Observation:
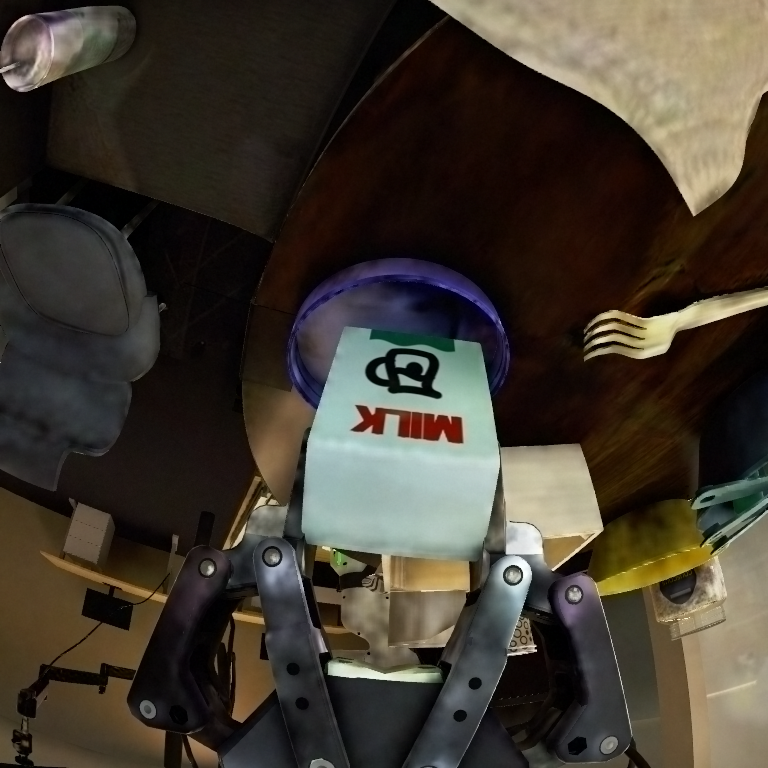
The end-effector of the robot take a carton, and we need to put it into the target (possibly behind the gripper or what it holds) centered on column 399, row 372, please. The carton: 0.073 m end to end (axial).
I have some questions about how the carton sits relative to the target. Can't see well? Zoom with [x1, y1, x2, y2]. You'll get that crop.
[240, 260, 710, 730]
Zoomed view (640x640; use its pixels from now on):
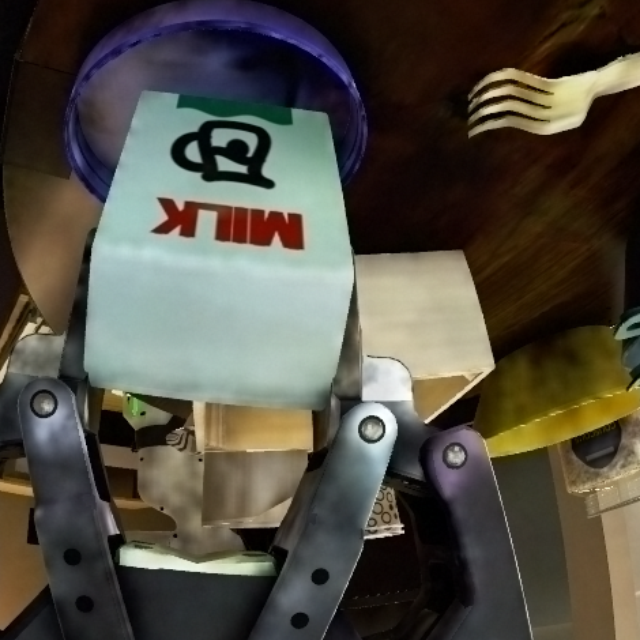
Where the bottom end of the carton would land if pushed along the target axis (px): (226, 147)
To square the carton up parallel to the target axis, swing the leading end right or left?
Left
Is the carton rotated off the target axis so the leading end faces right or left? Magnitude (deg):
Right, 4°
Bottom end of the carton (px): (227, 169)
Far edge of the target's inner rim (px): (220, 237)
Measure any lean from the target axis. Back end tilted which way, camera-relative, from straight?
Toward the camera.
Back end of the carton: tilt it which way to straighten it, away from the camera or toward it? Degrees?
Away from the camera, 8°
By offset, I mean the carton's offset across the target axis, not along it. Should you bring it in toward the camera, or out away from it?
Out away from it
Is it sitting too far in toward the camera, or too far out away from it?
Too far in toward the camera
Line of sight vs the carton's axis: 41°
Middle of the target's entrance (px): (216, 153)
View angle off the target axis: 47°
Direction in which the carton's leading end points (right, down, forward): [0.08, -0.65, 0.75]
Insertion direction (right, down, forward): [0.01, -0.75, 0.66]
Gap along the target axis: 9 mm
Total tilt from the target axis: 9°
